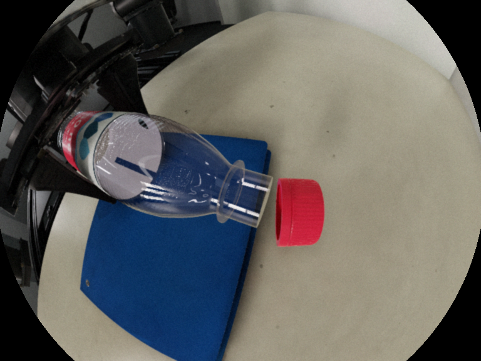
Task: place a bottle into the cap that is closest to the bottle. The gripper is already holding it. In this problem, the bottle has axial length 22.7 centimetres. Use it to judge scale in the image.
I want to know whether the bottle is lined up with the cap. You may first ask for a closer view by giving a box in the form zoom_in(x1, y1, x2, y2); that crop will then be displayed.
zoom_in(100, 120, 310, 330)
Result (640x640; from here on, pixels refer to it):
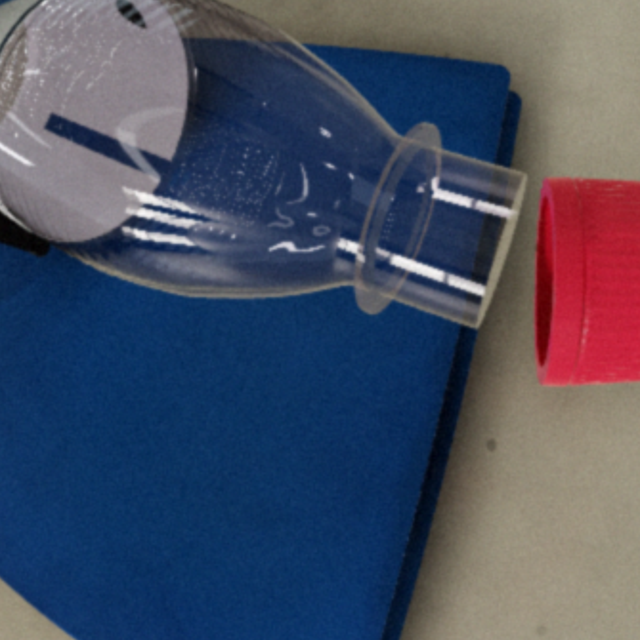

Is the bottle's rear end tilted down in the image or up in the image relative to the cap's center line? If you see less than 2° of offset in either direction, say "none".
up

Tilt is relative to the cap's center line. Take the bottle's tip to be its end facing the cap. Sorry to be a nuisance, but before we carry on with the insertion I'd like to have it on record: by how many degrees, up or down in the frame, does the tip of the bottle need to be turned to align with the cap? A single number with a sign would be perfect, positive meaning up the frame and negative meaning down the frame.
+16.6°

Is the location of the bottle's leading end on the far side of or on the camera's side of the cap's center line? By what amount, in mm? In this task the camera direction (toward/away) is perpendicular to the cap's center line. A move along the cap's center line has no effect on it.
Can't tell exactly from this view: somewhere between 5 mm to the camera's side and 8 mm to the far side. I'd look again from closer, or from another side.

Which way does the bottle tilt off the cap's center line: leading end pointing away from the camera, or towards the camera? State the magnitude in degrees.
4.4° towards
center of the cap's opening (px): [543, 281]
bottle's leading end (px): [503, 251]
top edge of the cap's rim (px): [544, 195]
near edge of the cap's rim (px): [553, 284]
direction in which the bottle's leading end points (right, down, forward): [0.93, 0.28, -0.24]
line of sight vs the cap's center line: 84.4°
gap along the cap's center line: 6 mm
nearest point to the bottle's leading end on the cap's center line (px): [502, 280]
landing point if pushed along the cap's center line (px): [543, 252]
